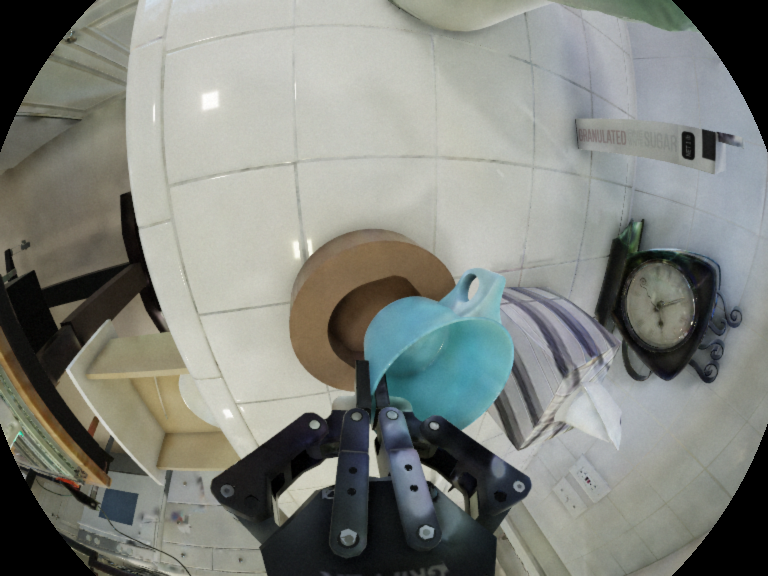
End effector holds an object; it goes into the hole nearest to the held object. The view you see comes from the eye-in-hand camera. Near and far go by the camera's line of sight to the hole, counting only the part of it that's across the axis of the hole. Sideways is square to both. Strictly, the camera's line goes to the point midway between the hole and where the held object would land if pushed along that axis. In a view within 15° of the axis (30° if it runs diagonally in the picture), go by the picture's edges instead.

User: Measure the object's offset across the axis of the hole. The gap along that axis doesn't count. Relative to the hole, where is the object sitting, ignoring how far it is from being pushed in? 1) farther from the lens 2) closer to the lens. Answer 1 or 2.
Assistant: 1

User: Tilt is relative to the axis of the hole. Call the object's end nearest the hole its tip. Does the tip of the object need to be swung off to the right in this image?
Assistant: Yes.

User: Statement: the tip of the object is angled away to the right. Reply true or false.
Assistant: false

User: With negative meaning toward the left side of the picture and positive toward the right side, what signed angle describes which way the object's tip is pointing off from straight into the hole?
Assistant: -4°

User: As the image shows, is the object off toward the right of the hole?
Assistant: Yes

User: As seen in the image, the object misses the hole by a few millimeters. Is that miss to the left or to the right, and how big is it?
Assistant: To the right, 14.2 mm

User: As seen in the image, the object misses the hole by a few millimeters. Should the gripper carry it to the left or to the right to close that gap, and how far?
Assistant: To the left, 14.2 mm
